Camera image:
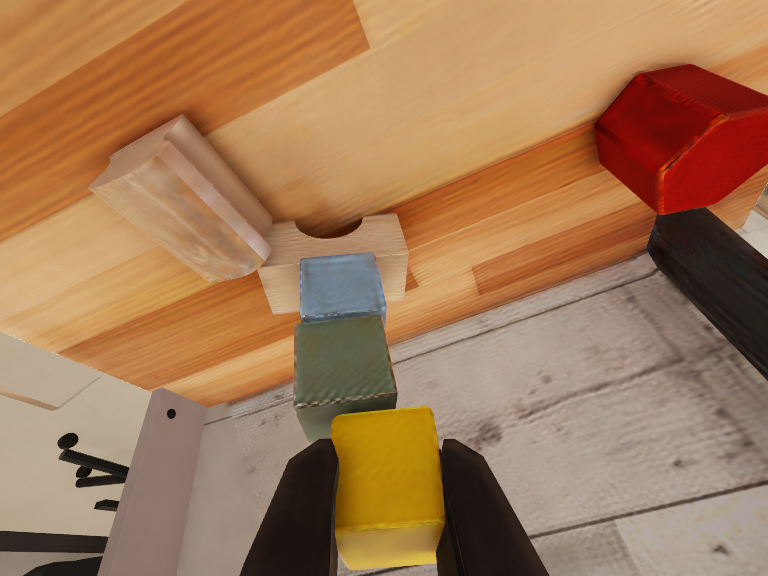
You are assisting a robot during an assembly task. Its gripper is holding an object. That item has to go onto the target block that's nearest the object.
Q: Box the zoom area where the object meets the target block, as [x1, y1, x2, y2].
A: [180, 236, 520, 576]
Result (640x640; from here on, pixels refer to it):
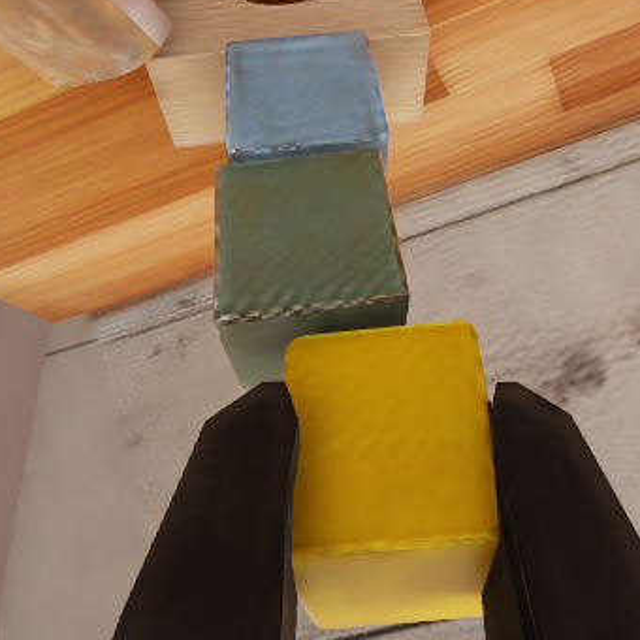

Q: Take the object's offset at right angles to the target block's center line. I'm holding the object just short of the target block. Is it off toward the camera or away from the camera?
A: It's off away from the camera.

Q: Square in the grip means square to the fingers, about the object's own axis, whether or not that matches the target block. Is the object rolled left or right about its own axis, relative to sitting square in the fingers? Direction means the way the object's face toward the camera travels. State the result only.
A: left

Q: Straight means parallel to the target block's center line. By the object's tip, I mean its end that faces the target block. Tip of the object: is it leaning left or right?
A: Right.

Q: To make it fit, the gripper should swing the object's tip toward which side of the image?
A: Left

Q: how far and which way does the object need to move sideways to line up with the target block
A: 11 mm left

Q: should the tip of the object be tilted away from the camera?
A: no

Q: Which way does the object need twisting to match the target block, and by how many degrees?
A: Clockwise, 6.9°

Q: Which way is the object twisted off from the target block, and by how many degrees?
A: Counterclockwise, 6.9°

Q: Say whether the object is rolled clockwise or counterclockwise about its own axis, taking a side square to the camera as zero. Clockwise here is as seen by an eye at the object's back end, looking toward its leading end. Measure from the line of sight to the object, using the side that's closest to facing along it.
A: counterclockwise
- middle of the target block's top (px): (318, 347)
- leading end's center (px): (389, 375)
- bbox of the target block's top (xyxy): [210, 295, 411, 391]
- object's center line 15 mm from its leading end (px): (394, 473)
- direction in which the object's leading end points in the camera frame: [-0.04, -0.61, 0.79]
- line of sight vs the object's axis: 60.7°
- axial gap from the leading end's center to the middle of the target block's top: 6 mm
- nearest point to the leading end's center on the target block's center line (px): (321, 383)
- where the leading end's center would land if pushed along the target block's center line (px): (384, 340)
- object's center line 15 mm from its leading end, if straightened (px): (406, 478)
